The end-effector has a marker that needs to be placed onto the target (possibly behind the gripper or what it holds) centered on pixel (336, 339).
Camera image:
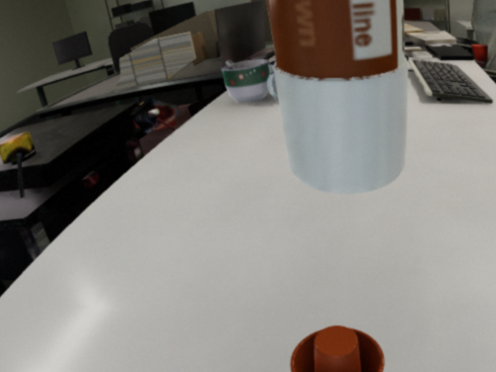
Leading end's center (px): (346, 164)
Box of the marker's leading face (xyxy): [288, 137, 404, 197]
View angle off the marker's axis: 60 degrees
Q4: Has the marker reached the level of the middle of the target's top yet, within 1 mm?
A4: No
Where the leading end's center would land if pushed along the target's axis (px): (353, 324)
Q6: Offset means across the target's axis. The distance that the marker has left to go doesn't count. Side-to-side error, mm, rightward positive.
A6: 3.5 mm
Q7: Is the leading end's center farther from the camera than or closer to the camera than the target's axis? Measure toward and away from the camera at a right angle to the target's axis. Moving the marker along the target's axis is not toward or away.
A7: Farther
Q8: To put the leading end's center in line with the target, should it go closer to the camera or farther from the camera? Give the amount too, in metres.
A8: Closer, 0.0039 m
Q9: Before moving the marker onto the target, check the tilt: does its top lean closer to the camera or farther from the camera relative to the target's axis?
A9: Closer
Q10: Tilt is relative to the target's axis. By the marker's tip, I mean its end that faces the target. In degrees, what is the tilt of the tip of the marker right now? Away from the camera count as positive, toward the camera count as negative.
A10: +8°
